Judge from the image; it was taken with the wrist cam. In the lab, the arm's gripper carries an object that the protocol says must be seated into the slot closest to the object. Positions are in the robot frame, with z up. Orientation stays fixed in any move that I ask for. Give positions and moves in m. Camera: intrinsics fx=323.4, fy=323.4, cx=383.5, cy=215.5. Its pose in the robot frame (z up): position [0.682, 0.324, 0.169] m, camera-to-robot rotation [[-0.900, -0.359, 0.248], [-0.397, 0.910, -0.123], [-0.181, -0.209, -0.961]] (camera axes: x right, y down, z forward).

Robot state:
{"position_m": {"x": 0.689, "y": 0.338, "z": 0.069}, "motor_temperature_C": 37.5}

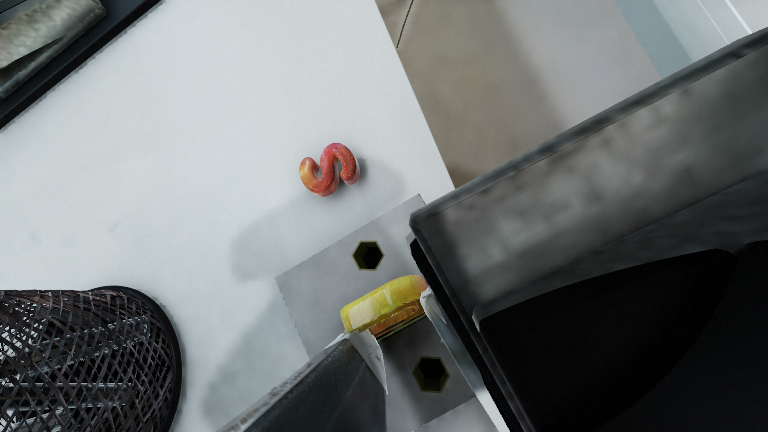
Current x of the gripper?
0.689
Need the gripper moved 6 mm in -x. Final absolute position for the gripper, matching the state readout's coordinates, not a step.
{"x": 0.683, "y": 0.338, "z": 0.069}
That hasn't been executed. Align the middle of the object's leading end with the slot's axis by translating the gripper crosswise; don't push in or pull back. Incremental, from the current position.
{"x": 0.001, "y": 0.001, "z": 0.000}
